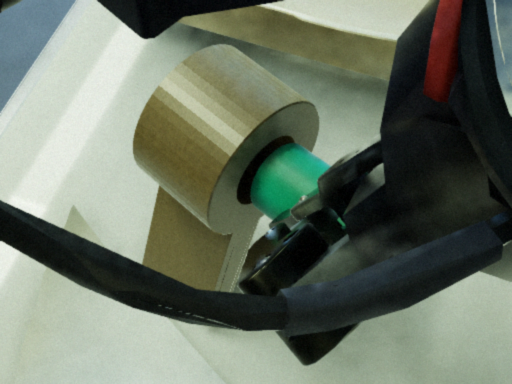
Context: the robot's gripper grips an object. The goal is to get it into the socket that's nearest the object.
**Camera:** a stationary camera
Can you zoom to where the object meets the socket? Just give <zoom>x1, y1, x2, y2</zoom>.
<zoom>200, 70, 360, 230</zoom>
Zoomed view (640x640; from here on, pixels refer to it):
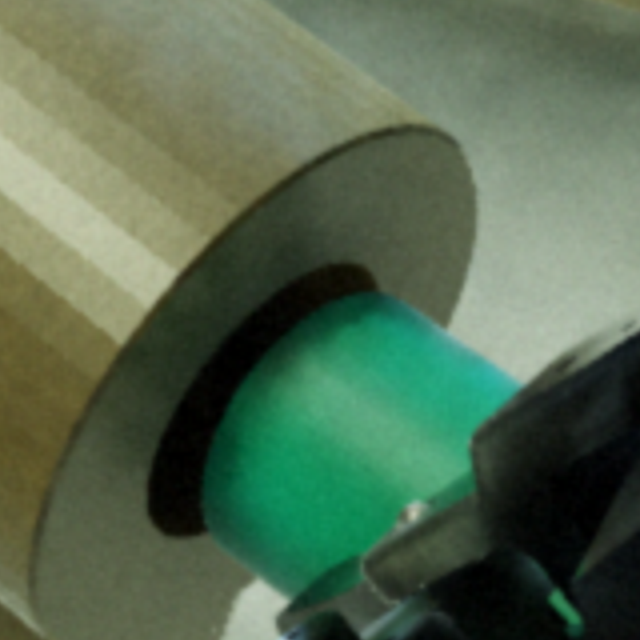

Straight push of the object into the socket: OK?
Not yet. Tilt the object's rear end 2.3 deg down in the image and 8.6 deg away from the camera, pivoting on its leading end. Shift the object 4 mm away from the camera. Then push it straight in.
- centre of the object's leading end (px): [311, 425]
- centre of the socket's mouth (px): [265, 402]
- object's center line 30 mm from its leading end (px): [540, 589]
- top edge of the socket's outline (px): [369, 269]

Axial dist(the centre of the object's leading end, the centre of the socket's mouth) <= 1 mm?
no
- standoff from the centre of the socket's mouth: 7 mm
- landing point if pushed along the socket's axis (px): [259, 384]
